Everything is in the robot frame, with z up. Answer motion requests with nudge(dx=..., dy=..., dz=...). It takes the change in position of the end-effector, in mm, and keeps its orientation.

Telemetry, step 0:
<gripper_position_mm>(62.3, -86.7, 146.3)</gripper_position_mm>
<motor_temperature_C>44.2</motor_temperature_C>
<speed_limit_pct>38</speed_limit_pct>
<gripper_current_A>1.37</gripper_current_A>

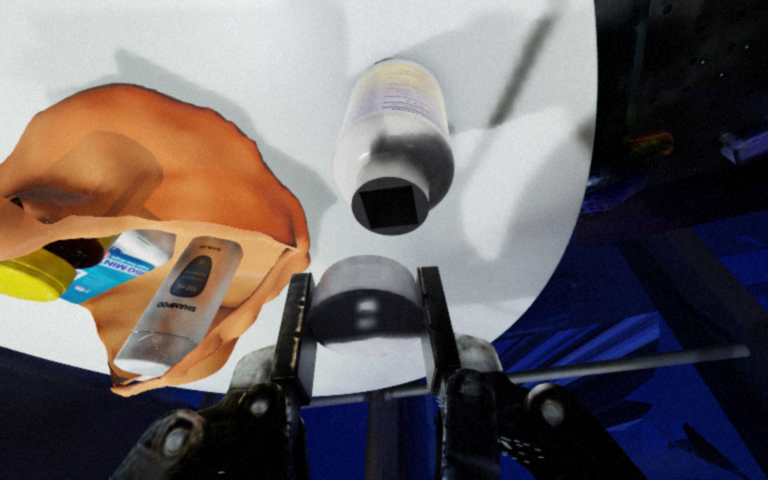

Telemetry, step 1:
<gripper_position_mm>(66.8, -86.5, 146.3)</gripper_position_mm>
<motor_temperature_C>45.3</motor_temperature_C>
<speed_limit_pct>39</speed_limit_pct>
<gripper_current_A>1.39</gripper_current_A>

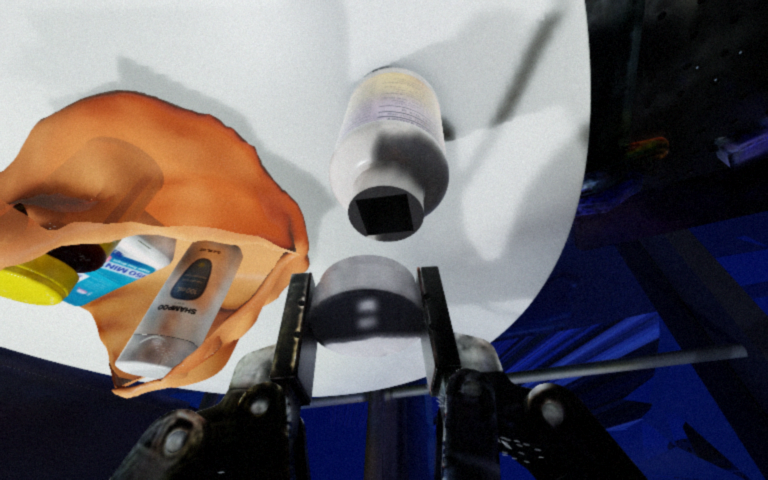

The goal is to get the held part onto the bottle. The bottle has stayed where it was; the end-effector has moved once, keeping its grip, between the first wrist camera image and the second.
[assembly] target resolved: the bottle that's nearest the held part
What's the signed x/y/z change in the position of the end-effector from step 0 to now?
(4.5, 0.2, 0.0)

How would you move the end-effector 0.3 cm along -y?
nudge(dx=0.0, dy=-3.0, dz=0.0)
